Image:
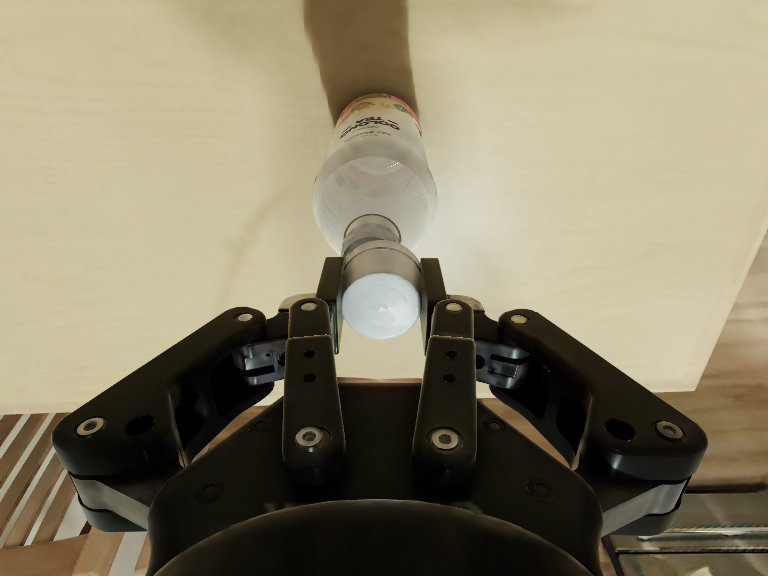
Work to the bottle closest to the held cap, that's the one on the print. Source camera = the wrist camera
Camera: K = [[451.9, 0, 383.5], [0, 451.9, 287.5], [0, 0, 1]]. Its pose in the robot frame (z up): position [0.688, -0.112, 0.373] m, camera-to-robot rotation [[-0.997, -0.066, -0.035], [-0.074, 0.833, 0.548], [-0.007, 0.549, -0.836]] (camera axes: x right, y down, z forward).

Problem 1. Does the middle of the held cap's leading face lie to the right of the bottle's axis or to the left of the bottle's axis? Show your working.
Leading end at [381, 276], bottle at [371, 263]
Gap along the axis ≈ 11.9 mm
Pushed straight on, it lands at [382, 262]
Its miss has a component of 11.0 px to the right
Scale that way ≈ 2.35 px/mm
Offset = 11.0 / 2.35 = 4.7 mm
Final answer: Right

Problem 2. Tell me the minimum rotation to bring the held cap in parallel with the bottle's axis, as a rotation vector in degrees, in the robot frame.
[-3, 0, 0]

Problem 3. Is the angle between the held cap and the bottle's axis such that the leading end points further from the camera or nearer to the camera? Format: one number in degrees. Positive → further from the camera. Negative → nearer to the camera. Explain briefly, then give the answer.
Leading end at [381, 276]
20 mm back along its center line: [381, 303]
If it were straight, that would be at [381, 305]
The difference has a component of 2.1 px nearer to the camera
At about 2.23 px/mm, that's 2.1 / 2.23 = 0.9 mm
Its tail end leans asin(0.9 / 20) = 3° that way, so its leading end points further from the camera
Final answer: 3

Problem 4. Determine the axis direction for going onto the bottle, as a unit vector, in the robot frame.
[0.00, 0.00, -1.00]

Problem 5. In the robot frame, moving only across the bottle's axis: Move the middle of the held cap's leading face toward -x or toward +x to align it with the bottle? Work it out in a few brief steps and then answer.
Move to the right ≈ -4.7 mm, along [-1.00, -0.03, 0.00]
Move further from the camera ≈ 0.7 mm, along [-0.03, 1.00, 0.00]
x: -4.7 × -1.0 + 0.7 × -0.03 = 4.7 mm
Final answer: +x

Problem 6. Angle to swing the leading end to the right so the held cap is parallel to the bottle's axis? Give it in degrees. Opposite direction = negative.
0

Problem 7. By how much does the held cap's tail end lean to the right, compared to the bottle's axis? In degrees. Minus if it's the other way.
0

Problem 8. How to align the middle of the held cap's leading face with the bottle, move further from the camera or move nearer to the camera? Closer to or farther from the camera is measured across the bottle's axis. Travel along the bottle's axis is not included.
Further
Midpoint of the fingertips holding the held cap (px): [381, 279]
